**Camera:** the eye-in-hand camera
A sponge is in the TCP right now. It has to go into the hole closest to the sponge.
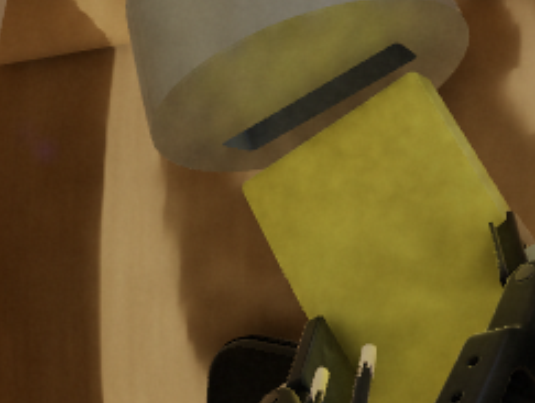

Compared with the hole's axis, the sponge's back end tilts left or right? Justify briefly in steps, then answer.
Leading end at (331, 131)
50 mm back along its center line: (407, 265)
If it were straight, that would be at (388, 273)
The difference has a component of 21.0 px right
At about 3.25 px/mm, that's 21.0 / 3.25 = 6.5 mm
Its back end leans asin(6.5 / 50) = 7° that way, so its leading end points left
Answer: right
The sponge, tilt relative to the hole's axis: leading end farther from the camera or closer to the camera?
closer
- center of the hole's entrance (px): (317, 102)
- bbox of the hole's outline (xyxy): [219, 40, 418, 152]
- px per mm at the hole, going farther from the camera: 1.1
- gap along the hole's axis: 11.5 mm
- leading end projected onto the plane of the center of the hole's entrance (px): (319, 101)
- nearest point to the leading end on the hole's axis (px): (328, 132)
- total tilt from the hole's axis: 9°
